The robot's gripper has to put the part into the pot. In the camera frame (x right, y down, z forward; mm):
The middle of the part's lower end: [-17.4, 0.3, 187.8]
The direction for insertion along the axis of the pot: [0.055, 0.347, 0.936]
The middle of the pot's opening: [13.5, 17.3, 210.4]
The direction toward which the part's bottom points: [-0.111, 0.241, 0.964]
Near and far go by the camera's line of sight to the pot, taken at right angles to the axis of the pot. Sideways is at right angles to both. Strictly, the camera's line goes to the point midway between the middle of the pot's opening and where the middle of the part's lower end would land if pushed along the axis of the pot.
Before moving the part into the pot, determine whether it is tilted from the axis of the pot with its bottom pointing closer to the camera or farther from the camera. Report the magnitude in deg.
farther, 8 deg

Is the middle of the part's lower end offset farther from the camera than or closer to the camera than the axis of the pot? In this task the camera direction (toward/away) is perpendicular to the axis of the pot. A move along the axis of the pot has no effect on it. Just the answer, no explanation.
farther

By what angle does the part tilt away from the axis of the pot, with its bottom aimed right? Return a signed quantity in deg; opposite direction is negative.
-8

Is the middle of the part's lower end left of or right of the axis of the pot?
left
